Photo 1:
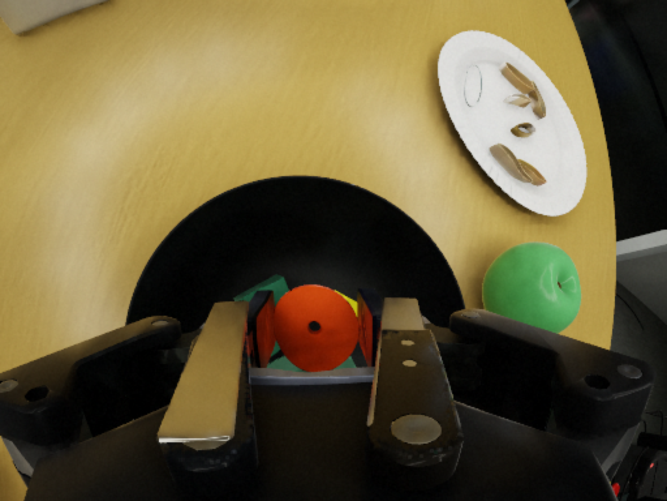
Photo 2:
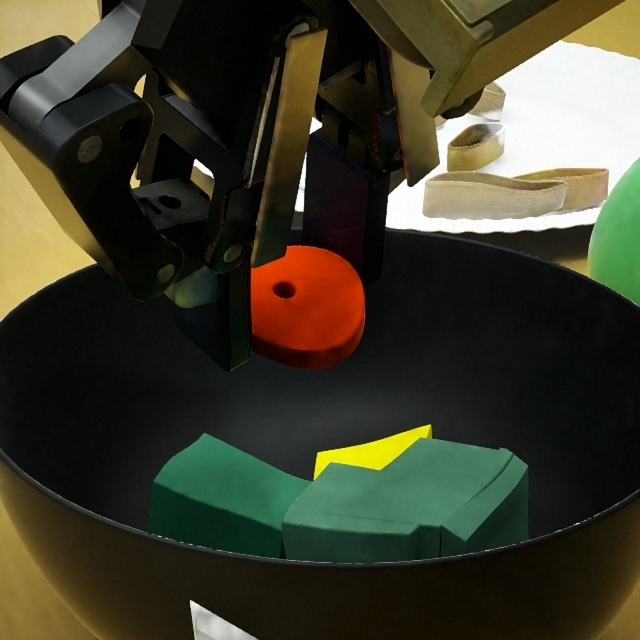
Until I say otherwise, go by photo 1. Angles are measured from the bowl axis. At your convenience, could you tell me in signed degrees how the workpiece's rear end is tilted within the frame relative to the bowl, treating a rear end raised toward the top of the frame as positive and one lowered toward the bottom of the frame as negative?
-15.0°
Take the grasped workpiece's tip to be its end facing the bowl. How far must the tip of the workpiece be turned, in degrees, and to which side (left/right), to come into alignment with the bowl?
13.5 degrees, left
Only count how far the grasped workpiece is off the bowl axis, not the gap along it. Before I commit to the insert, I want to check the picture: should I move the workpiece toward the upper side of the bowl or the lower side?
Move it toward the lower side in the picture.
